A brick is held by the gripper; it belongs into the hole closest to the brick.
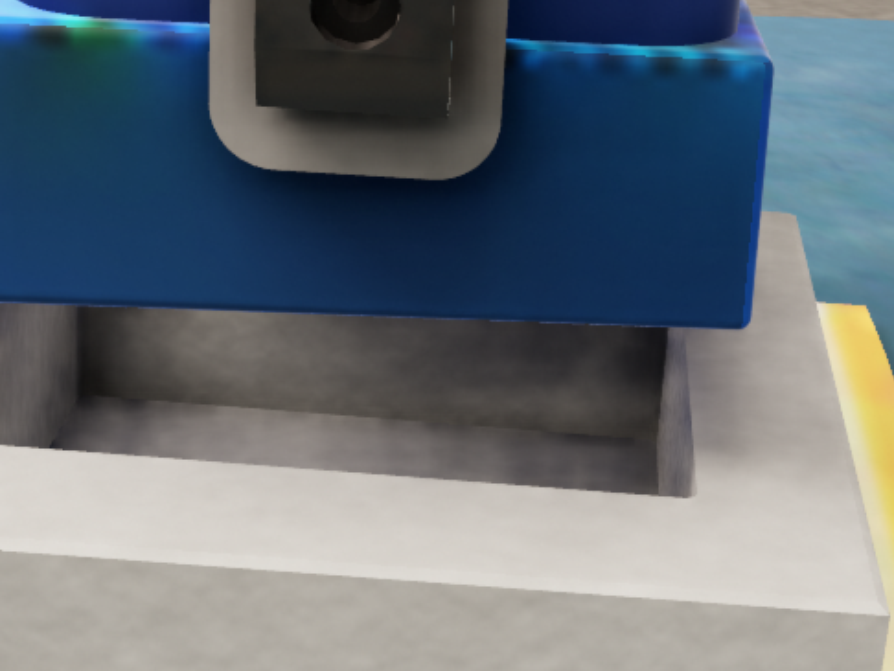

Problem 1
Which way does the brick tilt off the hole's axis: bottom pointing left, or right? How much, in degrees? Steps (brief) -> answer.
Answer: Bottom at [386, 195]
10 mm back along its center line: [389, 94]
If it were straight, that would be at [392, 94]
The difference has a component of 3.1 px left
At about 10.79 px/mm, that's 3.1 / 10.79 = 0.3 mm
Its back end leans asin(0.3 / 10) = 2° that way, so its bottom points right
=> Right, 2 degrees

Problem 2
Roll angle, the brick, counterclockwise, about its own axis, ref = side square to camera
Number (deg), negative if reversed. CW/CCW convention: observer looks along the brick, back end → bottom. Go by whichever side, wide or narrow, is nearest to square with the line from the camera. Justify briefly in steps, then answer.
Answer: Across its bottom, its midline runs from [45, 180] to [716, 209]
Square to the camera, that would run from [43, 184] to [715, 205]
So it's rolled about 2° clockwise
=> -2

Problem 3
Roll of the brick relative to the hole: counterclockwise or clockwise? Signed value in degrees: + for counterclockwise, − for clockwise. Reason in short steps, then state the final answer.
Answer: Across its bottom, its midline runs from [45, 180] to [716, 209]
Matched to the hole, that would run from [49, 174] to [717, 215]
So it's rolled about 3° counterclockwise
=> +3

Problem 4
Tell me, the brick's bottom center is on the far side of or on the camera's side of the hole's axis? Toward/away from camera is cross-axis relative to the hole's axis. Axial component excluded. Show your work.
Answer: Bottom at [386, 195], hole at [347, 323]
Gap along the axis ≈ 12.6 mm
Pushed straight in, it lands at [380, 317]
Its miss has a component of 7.2 px away from the camera
Scale that way ≈ 3.82 px/mm
Offset = 7.2 / 3.82 = 1.9 mm
=> Far side

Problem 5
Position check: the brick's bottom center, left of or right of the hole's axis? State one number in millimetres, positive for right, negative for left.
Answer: +3.1

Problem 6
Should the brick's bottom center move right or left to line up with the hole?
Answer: Left

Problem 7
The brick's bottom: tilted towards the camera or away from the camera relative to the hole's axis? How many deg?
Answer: Away, 1 degree
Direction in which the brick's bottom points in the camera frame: [-0.08, 0.92, 0.38]
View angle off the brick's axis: 71 degrees
